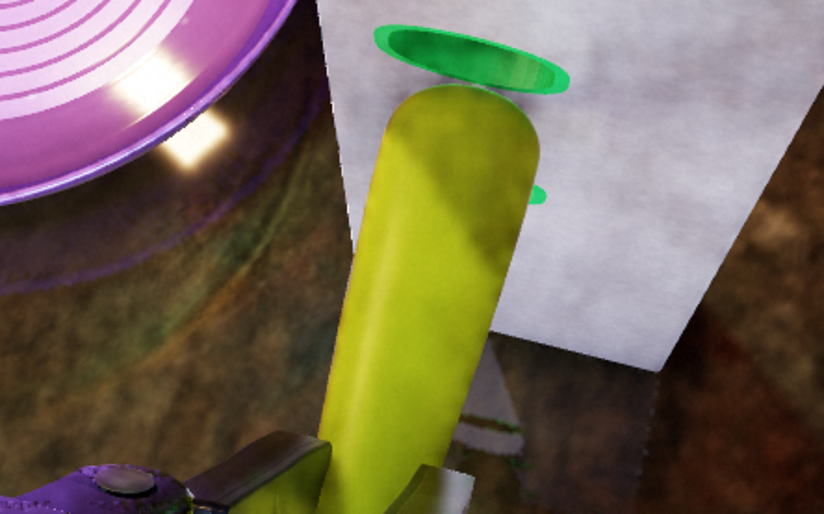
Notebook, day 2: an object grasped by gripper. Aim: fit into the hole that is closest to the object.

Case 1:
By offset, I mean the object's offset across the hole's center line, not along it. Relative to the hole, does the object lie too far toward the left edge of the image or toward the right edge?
It lies too far toward the right edge.
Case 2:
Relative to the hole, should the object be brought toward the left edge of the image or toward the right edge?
It should be brought toward the left edge.
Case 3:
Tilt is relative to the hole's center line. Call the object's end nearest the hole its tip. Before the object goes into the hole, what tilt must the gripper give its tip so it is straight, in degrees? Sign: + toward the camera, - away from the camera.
+7°
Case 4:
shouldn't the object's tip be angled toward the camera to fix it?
yes
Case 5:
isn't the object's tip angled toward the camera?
no
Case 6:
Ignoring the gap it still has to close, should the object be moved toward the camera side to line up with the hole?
Yes
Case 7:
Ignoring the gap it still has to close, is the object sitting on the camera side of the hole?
No
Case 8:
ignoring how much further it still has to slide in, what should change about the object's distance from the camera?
make it closer
